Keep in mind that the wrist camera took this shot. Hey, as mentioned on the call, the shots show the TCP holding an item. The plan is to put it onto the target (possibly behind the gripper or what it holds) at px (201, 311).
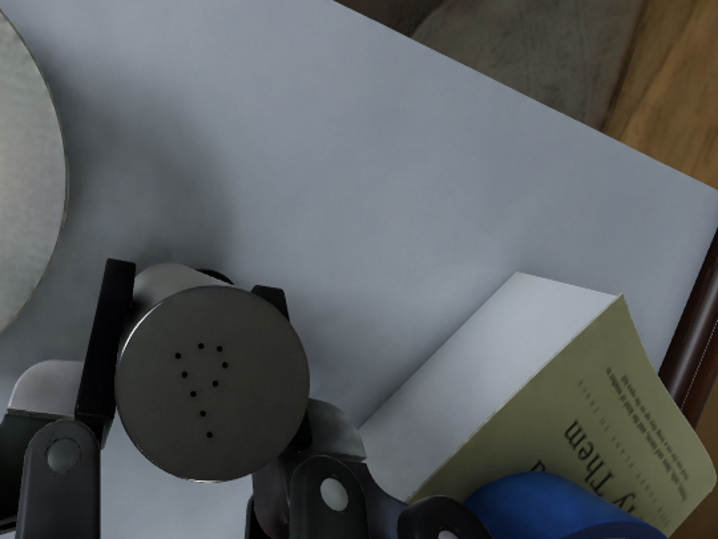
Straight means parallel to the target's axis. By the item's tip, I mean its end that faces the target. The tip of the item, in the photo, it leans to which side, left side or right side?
right
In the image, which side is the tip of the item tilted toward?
Right
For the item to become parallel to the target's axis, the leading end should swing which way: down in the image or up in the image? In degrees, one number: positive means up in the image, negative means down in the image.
7
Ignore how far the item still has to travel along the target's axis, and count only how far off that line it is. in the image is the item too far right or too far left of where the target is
too far left
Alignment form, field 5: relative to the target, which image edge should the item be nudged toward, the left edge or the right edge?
Right edge
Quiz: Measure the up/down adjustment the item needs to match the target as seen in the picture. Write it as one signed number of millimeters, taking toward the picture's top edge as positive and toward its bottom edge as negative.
-5.0 mm
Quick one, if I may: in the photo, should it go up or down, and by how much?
Down, 5.0 mm
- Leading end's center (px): (168, 307)
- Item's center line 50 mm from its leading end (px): (188, 341)
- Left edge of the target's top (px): (159, 314)
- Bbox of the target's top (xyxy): [160, 269, 241, 352]
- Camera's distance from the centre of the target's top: 15.5 cm
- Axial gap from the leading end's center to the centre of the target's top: 8.4 mm
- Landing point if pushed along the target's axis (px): (163, 300)
